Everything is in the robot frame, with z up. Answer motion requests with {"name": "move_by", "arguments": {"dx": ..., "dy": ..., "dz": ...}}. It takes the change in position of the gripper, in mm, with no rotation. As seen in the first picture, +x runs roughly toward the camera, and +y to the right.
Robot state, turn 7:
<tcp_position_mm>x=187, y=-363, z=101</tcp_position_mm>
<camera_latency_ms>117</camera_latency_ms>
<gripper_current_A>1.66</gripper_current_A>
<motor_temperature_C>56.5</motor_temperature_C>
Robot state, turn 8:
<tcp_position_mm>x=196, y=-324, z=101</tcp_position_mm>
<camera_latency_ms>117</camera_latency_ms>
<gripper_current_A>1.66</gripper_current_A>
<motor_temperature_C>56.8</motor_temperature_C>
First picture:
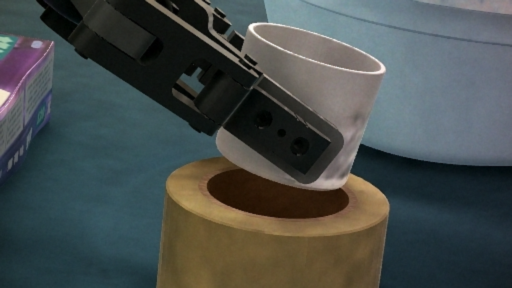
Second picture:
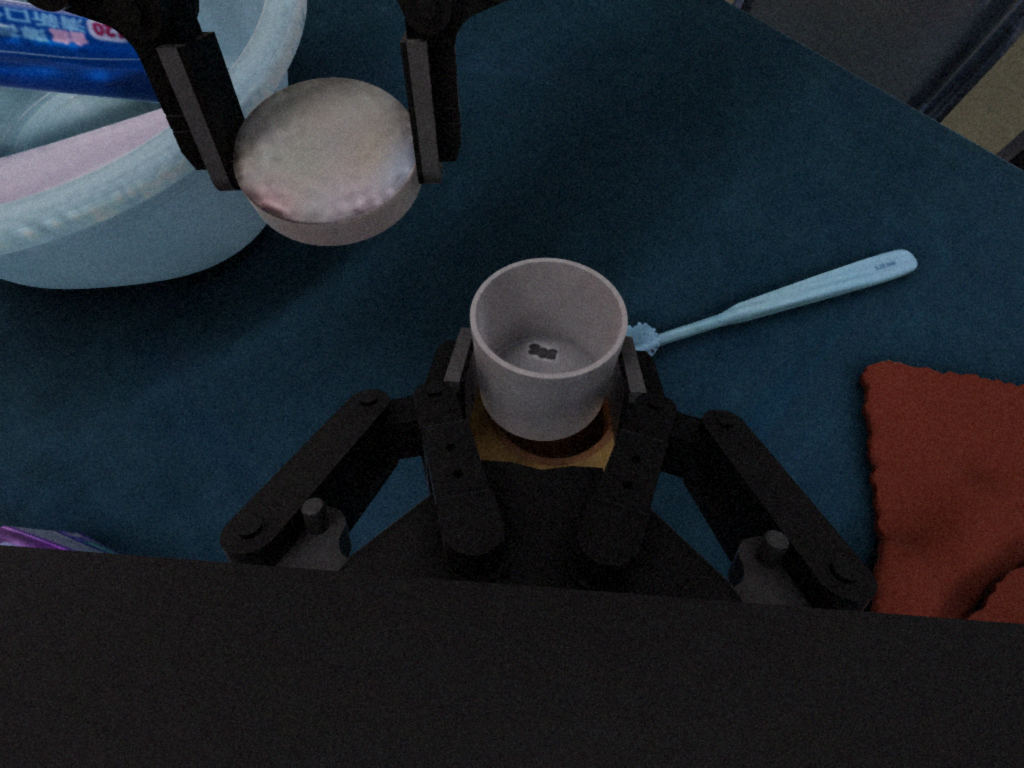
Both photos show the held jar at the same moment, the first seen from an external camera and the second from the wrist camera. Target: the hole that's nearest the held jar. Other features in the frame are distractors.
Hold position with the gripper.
{"name": "move_by", "arguments": {"dx": 0, "dy": 0, "dz": 0}}

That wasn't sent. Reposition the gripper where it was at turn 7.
{"name": "move_by", "arguments": {"dx": -9, "dy": -39, "dz": 0}}

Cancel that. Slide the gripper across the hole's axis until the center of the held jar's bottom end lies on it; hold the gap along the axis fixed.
{"name": "move_by", "arguments": {"dx": 5, "dy": 0, "dz": 0}}
